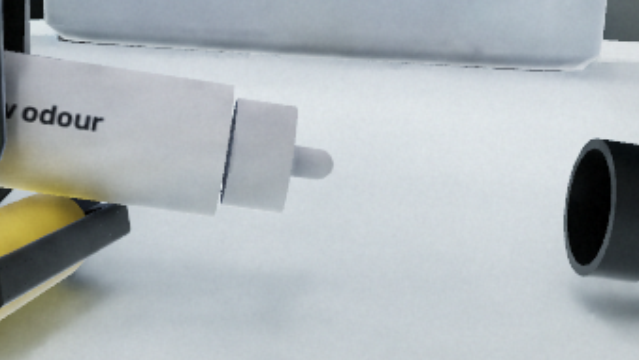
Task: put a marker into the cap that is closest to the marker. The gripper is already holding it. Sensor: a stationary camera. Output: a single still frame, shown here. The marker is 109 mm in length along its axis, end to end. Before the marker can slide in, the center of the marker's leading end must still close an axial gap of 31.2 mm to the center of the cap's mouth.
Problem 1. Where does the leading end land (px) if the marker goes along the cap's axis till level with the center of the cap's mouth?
(587, 205)
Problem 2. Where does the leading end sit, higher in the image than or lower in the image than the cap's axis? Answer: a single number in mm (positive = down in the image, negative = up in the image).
-0.2
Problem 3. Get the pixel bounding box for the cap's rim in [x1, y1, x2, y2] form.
[567, 148, 611, 265]
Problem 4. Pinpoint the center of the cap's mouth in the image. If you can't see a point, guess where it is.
(588, 206)
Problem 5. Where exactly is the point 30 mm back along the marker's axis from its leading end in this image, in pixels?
(79, 129)
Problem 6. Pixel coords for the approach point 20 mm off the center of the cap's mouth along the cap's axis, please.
(426, 182)
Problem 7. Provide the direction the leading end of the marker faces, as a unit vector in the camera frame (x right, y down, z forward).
[0.98, 0.16, 0.10]
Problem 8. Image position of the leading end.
(333, 166)
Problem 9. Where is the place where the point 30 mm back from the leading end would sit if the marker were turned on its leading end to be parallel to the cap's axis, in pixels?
(79, 128)
